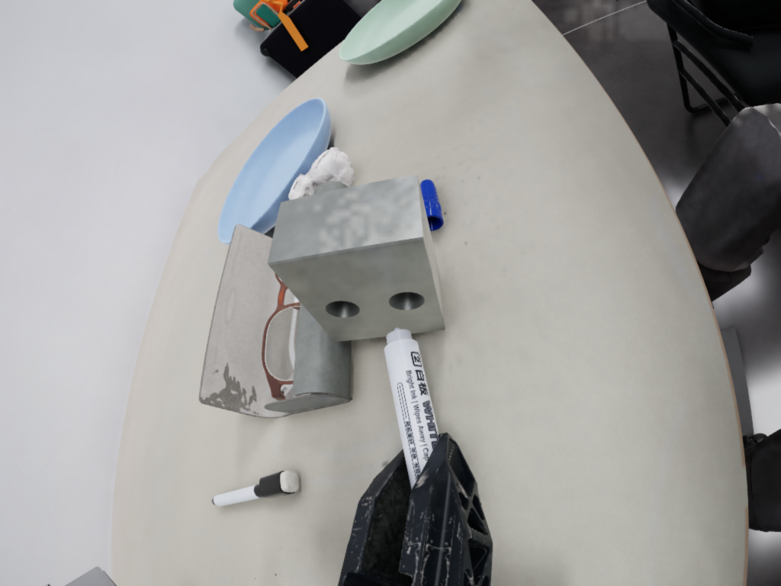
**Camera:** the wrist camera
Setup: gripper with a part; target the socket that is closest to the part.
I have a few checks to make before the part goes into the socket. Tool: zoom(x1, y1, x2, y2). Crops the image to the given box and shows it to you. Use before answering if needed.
zoom(280, 250, 460, 430)
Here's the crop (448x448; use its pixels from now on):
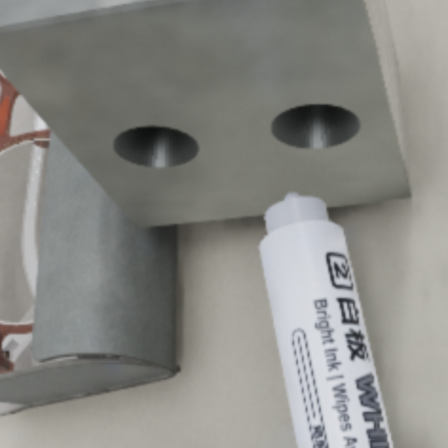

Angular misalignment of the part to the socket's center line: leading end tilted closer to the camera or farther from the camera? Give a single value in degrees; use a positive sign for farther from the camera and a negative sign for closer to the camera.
0

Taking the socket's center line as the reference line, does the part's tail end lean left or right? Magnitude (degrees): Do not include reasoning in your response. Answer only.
9° right

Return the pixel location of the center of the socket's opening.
(315,127)

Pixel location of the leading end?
(291,193)

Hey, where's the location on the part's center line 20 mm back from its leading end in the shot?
(315,309)

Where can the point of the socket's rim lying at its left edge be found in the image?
(270,129)

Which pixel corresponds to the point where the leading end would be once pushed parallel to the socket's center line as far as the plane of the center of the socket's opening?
(289,130)

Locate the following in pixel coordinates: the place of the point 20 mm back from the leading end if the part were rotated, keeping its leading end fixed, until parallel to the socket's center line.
(294,311)
